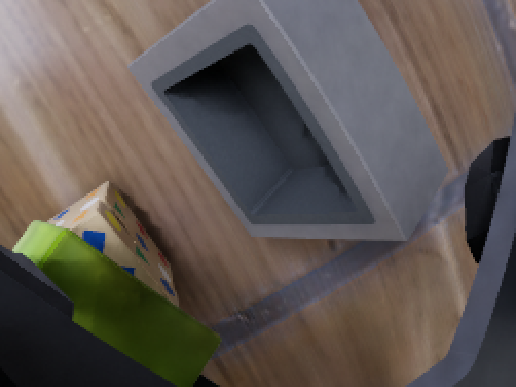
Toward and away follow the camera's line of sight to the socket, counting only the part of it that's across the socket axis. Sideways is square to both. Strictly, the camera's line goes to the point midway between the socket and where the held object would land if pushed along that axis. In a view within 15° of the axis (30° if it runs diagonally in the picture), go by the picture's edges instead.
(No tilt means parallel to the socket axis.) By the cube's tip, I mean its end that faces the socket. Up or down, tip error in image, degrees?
Up 12.4°

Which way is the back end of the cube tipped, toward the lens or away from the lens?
Away from the lens

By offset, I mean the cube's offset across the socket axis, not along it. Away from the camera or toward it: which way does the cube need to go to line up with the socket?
toward

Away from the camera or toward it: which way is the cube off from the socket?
away

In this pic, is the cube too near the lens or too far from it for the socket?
Too far
